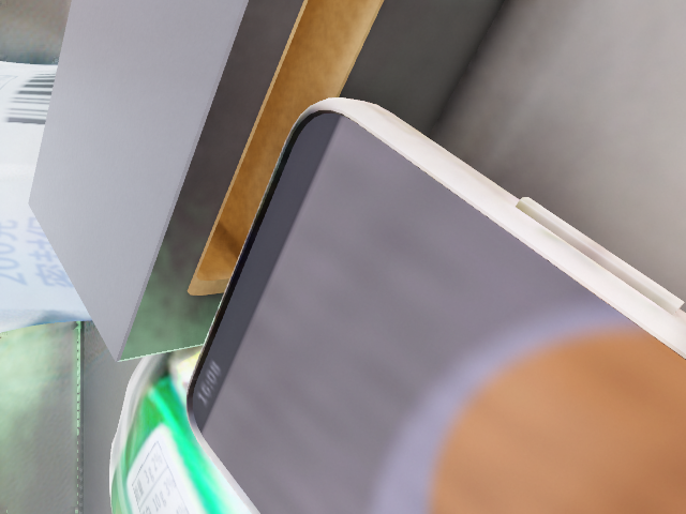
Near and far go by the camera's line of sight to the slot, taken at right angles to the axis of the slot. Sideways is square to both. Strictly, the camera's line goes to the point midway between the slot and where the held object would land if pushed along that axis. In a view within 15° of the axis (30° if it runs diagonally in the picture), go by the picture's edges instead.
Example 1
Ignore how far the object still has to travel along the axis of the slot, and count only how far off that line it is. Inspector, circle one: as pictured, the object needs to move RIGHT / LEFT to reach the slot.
Right
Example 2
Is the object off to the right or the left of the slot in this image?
The left
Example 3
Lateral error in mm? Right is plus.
-26.6 mm
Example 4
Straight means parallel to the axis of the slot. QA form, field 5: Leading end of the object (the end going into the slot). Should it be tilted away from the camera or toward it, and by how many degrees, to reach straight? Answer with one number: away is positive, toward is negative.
3°
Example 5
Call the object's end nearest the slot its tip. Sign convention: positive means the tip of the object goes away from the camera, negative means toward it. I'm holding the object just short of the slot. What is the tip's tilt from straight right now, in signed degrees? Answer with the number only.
-3
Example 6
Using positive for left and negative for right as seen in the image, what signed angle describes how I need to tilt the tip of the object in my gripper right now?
-5°
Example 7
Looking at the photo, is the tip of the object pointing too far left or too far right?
It's pointing too far left.
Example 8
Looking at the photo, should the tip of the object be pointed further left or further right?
It should be pointed further right.
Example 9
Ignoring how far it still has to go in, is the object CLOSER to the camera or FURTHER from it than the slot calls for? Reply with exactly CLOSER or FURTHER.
FURTHER
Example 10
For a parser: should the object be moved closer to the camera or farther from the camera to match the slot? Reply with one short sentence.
It should be moved closer to the camera.
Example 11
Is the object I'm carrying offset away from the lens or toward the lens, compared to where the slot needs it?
It's offset away from the lens.
